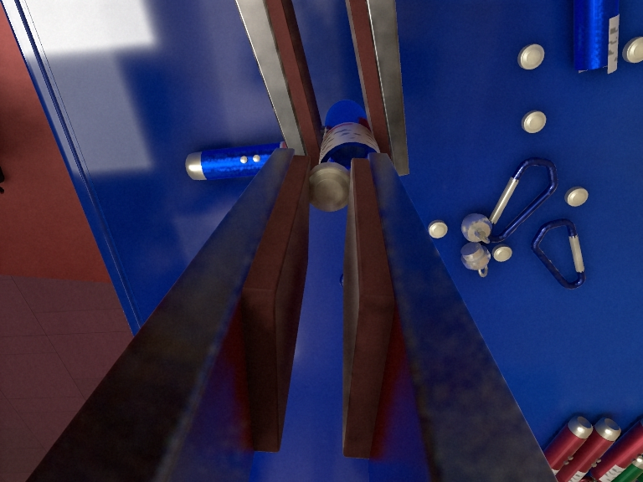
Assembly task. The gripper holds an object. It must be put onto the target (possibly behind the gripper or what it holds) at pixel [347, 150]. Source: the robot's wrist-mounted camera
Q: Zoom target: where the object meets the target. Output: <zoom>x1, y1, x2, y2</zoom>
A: <zoom>270, 100, 400, 230</zoom>
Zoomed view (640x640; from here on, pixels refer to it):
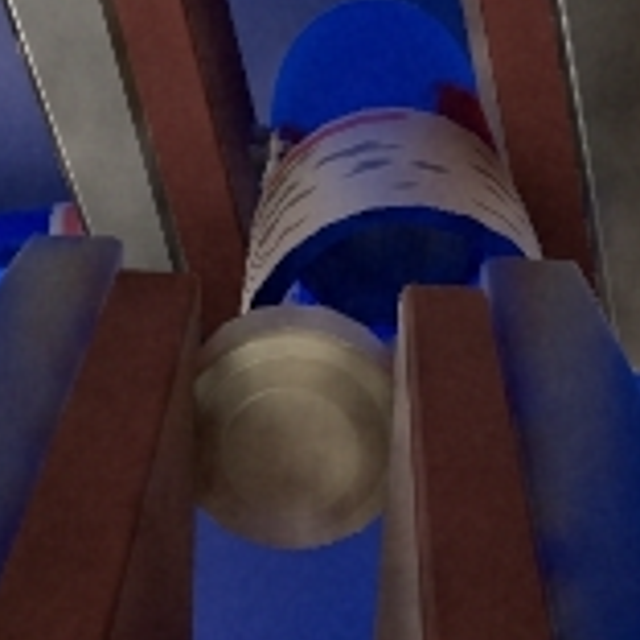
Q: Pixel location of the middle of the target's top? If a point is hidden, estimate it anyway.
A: (382, 248)
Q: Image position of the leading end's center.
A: (294, 412)
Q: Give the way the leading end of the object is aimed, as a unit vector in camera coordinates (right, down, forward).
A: [0.05, -0.53, 0.84]
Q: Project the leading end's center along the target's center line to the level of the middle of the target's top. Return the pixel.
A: (305, 239)
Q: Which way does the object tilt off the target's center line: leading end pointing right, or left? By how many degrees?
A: 1° right
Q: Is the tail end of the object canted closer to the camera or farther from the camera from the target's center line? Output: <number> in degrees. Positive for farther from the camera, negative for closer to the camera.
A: +3
